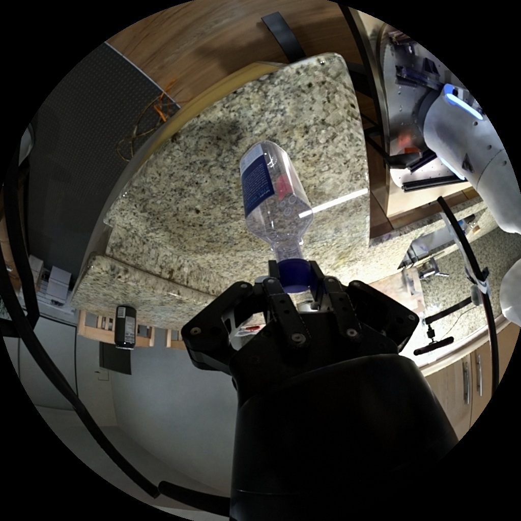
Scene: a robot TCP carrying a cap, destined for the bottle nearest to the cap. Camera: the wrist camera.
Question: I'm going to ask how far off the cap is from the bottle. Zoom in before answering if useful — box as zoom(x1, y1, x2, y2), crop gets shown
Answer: zoom(240, 210, 340, 310)
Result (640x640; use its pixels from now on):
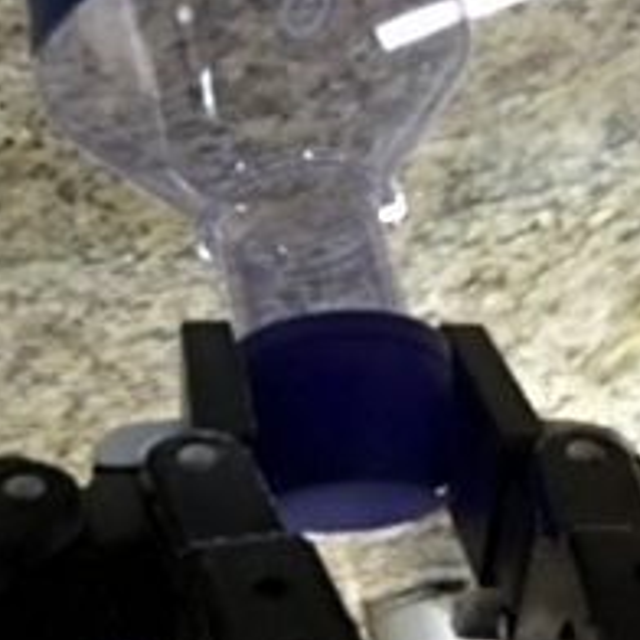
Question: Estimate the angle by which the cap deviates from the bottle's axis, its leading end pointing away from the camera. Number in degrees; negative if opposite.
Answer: -0.8
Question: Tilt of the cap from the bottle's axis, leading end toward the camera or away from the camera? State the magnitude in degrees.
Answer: toward, 0.8°
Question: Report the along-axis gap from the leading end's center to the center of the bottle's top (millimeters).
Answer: 2.8 mm
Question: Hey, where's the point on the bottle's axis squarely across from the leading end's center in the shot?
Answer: (331, 365)
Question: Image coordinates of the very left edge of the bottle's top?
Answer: (240, 367)
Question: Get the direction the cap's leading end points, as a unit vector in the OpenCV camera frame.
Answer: [0.00, -0.91, 0.42]
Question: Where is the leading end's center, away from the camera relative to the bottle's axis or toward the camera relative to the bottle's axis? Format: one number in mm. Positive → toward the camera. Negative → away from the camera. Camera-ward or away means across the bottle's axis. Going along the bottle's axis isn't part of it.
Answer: 2.5
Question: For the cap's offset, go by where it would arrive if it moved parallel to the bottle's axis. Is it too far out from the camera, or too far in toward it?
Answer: Too far in toward the camera, 2.5 mm.
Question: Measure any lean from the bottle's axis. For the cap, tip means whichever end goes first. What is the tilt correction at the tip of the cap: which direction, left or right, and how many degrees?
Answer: Left, 7.7°
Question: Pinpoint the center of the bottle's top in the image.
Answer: (327, 347)
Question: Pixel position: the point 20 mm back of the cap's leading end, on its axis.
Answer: (346, 495)
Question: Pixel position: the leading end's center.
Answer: (336, 356)
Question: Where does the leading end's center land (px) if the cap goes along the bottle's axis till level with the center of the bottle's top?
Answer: (332, 339)
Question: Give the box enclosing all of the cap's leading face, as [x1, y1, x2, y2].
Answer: [224, 308, 447, 398]
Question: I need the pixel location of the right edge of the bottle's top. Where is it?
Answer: (415, 327)
